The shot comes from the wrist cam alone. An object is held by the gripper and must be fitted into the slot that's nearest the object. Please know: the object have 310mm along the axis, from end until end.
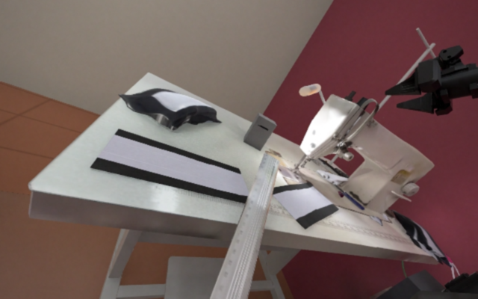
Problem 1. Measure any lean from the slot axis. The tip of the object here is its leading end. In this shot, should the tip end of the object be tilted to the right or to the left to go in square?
It should be tilted to the left.
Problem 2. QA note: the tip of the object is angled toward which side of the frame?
Right
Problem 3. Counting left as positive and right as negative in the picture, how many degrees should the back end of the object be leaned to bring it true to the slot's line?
-19°
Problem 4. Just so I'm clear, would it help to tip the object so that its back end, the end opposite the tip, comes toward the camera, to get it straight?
Yes
